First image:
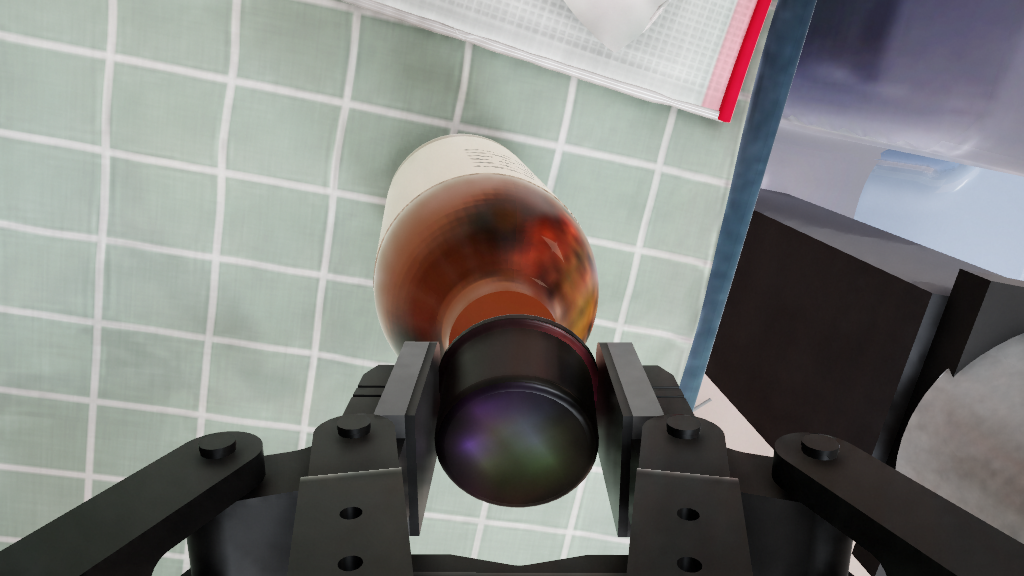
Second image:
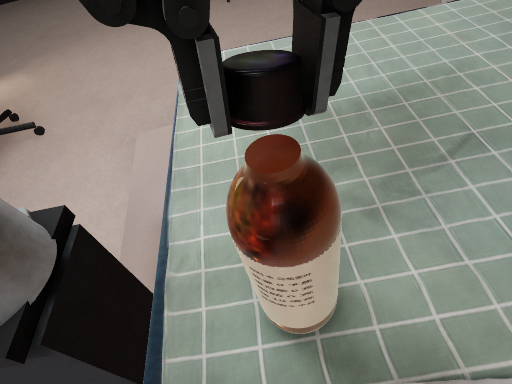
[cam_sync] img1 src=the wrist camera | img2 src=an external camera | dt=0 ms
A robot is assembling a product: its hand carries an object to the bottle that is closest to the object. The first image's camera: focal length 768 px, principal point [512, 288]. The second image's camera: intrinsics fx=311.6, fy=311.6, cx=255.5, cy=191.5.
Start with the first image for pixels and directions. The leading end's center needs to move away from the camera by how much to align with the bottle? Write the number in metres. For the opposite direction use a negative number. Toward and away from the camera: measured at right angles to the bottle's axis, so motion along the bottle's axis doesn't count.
0.000
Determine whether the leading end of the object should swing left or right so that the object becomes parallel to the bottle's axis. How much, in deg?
11 deg left
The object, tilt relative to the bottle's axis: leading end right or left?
right
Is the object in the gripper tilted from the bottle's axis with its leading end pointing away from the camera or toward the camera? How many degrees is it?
8 deg toward
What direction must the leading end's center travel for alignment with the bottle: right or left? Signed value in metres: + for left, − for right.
0.000
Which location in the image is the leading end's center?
[518, 383]
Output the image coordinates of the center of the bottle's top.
[504, 344]
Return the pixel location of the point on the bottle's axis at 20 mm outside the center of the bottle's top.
[515, 379]
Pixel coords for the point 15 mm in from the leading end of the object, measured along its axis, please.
[516, 429]
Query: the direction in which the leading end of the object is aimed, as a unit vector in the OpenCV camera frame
[0.03, -0.47, 0.88]
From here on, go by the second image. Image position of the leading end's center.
[264, 112]
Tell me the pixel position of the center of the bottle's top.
[272, 152]
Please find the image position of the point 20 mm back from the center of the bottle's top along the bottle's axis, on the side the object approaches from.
[265, 117]
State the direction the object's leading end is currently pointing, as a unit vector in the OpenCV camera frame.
[0.09, 0.80, 0.59]
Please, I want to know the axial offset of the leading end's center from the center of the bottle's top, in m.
0.022
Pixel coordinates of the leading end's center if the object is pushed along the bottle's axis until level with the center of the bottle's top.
[271, 152]
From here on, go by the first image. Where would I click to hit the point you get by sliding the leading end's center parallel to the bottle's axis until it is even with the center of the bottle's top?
[506, 344]
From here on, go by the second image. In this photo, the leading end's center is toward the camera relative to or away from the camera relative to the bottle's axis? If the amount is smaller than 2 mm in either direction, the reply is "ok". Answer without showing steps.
ok
